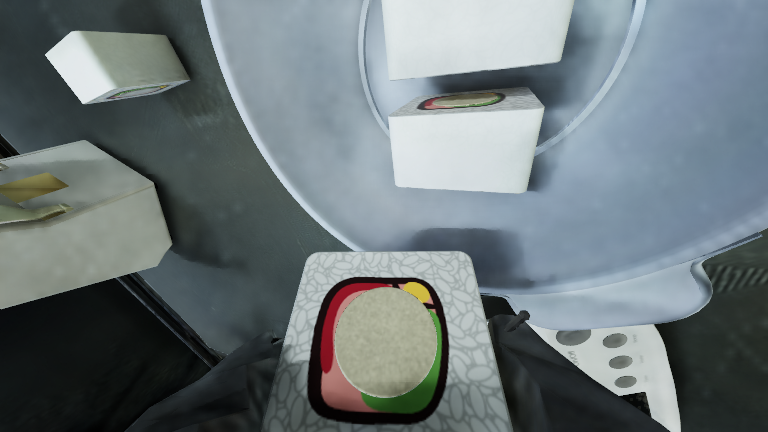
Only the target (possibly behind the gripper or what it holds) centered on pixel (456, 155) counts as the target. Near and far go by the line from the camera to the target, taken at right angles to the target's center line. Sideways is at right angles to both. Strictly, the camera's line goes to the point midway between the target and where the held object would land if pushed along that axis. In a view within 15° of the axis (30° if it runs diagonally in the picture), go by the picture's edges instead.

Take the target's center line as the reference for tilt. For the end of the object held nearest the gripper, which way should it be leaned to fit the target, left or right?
left

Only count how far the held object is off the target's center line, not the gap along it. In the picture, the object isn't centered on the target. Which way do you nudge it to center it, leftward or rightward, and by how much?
Rightward, 10 mm

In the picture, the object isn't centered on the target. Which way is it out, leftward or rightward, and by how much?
Leftward, 10 mm

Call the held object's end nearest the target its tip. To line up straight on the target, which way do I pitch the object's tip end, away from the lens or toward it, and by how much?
Away from the lens, 6°

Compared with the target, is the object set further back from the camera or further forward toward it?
Further back
